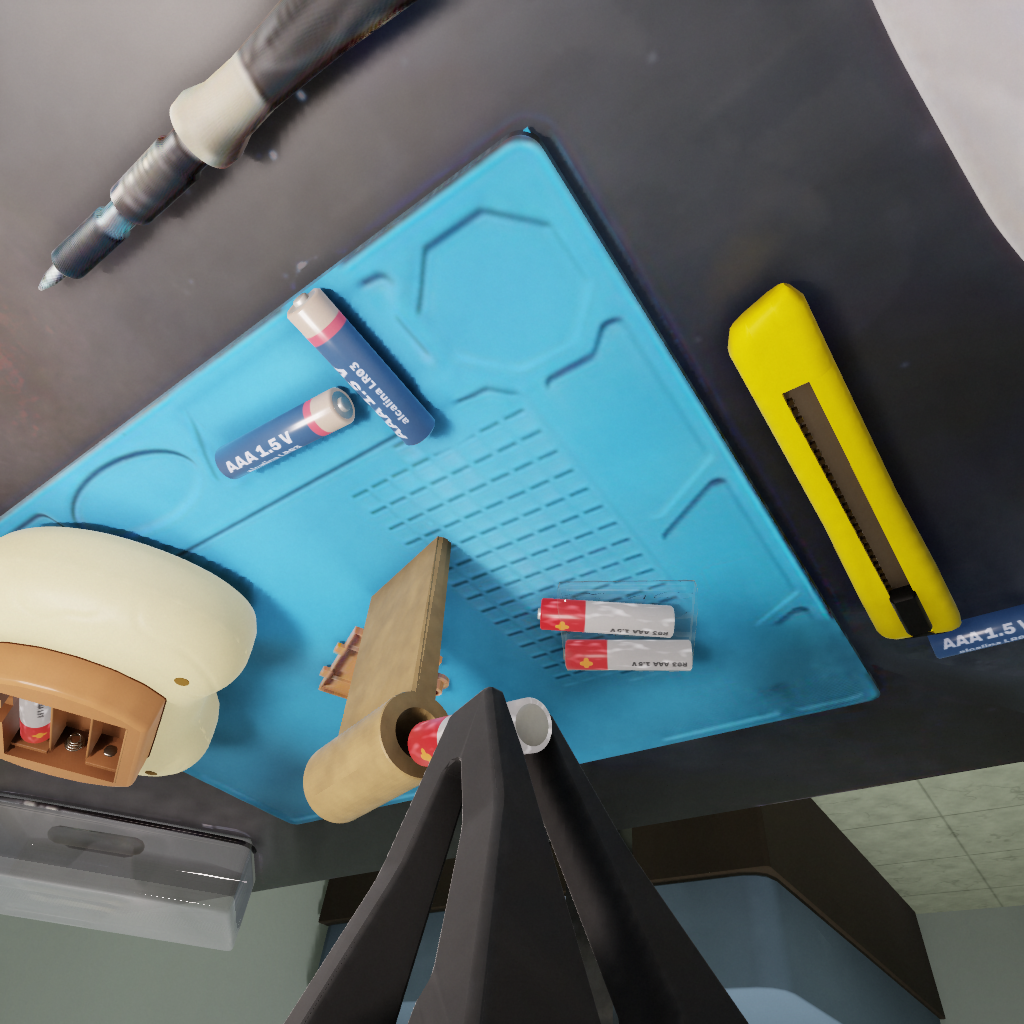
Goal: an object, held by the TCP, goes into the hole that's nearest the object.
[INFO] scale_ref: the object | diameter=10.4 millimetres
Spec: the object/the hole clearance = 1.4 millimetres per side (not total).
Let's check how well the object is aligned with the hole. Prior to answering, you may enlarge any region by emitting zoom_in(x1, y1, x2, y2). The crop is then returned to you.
zoom_in(350, 660, 510, 820)
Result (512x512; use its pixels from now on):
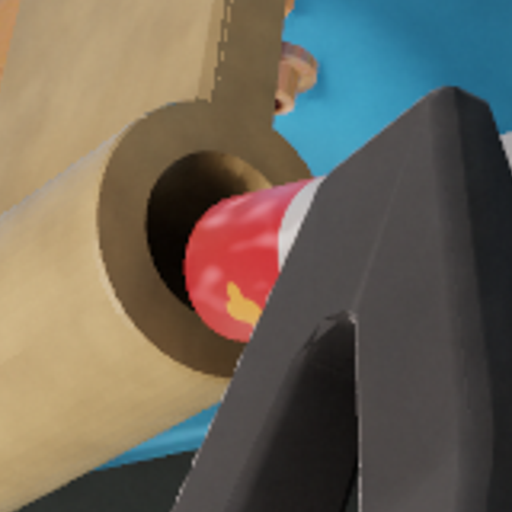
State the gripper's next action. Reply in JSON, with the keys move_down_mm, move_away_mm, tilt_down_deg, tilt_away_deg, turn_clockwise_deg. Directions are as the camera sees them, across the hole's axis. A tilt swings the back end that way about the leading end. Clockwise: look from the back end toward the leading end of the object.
{"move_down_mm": -2.8, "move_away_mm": 2.6, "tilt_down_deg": -9, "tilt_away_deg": 10, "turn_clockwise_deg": 0}
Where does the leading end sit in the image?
[237, 269]
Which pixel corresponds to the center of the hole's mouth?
[220, 234]
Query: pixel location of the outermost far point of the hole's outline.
[279, 199]
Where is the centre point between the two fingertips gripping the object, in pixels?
[482, 171]
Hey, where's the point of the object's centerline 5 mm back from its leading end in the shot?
[269, 263]
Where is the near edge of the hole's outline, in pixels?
[157, 272]
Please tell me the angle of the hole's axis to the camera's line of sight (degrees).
36.7°
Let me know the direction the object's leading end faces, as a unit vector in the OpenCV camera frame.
[-0.57, 0.34, 0.75]
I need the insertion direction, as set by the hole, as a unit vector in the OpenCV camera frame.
[-0.61, 0.52, 0.60]
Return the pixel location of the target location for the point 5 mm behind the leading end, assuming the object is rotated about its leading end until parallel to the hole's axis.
[273, 247]
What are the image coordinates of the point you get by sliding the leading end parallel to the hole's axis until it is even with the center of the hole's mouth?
[214, 282]
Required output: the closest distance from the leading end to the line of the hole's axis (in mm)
4 mm
